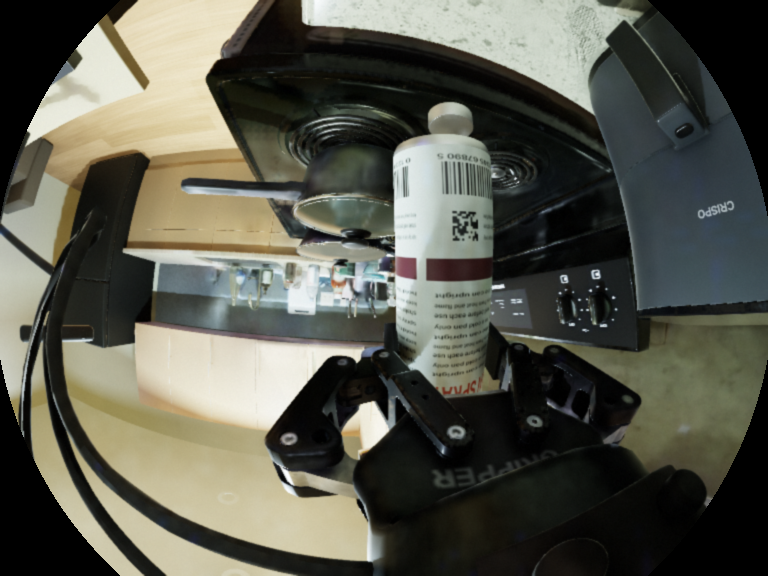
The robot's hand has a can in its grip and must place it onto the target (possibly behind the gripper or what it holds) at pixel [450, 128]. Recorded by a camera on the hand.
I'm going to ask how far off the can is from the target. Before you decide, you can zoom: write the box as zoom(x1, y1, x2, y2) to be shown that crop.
zoom(320, 40, 620, 340)
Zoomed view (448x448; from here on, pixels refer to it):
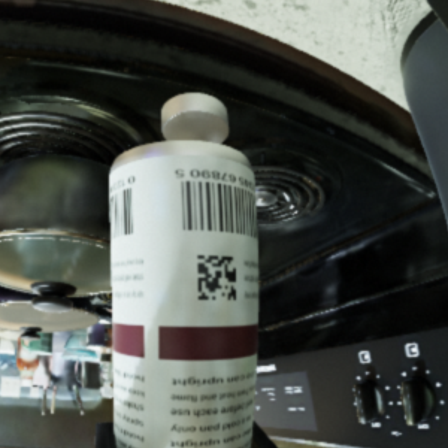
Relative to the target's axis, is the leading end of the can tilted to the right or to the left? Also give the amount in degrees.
left, 1°
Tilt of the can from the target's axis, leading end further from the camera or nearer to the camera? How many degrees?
nearer, 16°
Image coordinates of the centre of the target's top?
(195, 132)
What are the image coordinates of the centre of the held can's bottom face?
(180, 163)
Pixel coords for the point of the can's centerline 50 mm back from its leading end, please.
(185, 296)
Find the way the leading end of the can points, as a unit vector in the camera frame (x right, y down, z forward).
[-0.02, -0.98, -0.19]
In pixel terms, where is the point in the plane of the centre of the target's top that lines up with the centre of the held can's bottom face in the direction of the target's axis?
(179, 132)
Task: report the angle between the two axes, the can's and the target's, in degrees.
16°
